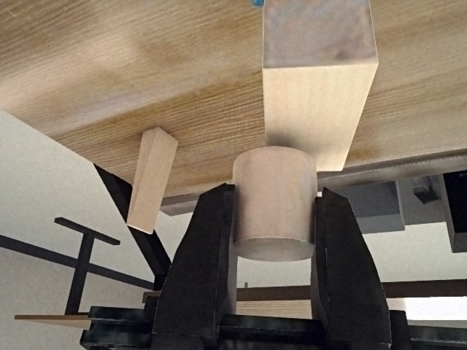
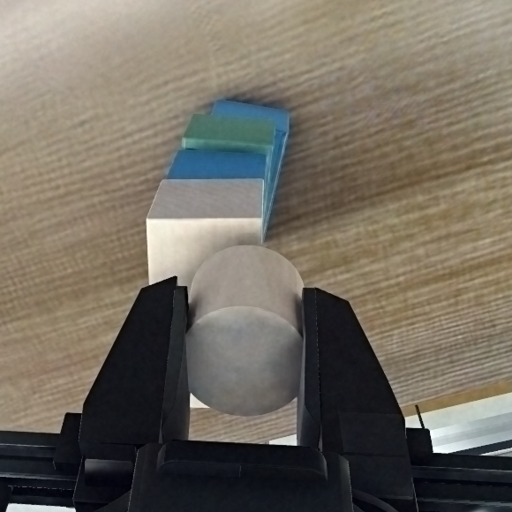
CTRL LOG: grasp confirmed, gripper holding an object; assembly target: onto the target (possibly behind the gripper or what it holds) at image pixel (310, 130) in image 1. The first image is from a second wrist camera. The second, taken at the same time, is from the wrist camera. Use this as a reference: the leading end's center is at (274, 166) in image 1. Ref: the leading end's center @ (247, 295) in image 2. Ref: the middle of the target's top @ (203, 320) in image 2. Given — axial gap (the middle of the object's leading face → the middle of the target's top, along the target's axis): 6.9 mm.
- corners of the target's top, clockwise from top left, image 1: (261, 67), (379, 64), (342, 172), (266, 171)
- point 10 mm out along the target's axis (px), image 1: (311, 157)
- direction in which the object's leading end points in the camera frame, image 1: [0.05, -0.90, 0.44]
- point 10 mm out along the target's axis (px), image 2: (200, 341)
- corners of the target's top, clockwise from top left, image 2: (144, 216), (263, 219), (255, 412), (153, 406)
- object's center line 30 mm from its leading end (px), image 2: (243, 364)
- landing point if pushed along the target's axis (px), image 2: (247, 282)
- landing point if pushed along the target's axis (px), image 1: (274, 149)
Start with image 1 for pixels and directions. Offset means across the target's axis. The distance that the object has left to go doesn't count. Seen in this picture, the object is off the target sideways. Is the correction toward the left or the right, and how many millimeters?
Toward the right, 12.0 mm
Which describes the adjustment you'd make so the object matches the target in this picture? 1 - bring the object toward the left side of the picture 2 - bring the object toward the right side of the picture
2
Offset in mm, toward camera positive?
-11.6 mm
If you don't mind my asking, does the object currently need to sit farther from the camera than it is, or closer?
closer
